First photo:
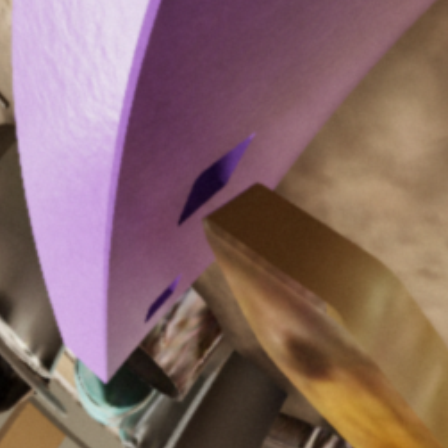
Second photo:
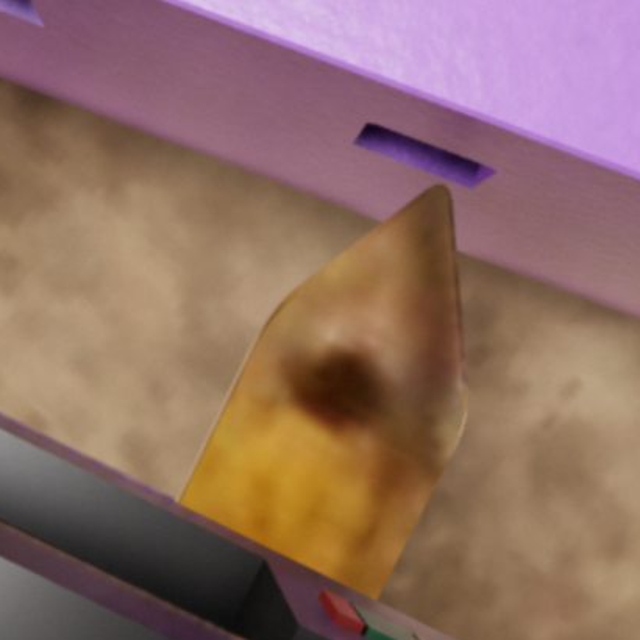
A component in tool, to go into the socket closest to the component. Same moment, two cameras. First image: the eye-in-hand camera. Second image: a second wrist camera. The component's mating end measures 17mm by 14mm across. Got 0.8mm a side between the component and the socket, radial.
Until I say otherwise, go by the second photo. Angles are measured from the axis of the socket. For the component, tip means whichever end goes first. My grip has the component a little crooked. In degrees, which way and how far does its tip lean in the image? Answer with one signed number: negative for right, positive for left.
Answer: -4°
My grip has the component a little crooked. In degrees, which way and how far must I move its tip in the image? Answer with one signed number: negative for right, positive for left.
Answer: 4°
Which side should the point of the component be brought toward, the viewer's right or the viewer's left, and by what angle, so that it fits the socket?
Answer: The viewer's left, 4°
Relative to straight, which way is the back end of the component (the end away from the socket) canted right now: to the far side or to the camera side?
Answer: Camera side
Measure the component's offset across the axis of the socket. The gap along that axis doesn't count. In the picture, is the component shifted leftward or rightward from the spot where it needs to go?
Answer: It's shifted rightward.
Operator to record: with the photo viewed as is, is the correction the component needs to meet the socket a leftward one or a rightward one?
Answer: Leftward
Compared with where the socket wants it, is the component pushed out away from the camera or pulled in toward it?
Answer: Pulled in
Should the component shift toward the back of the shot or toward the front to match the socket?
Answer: Toward the back
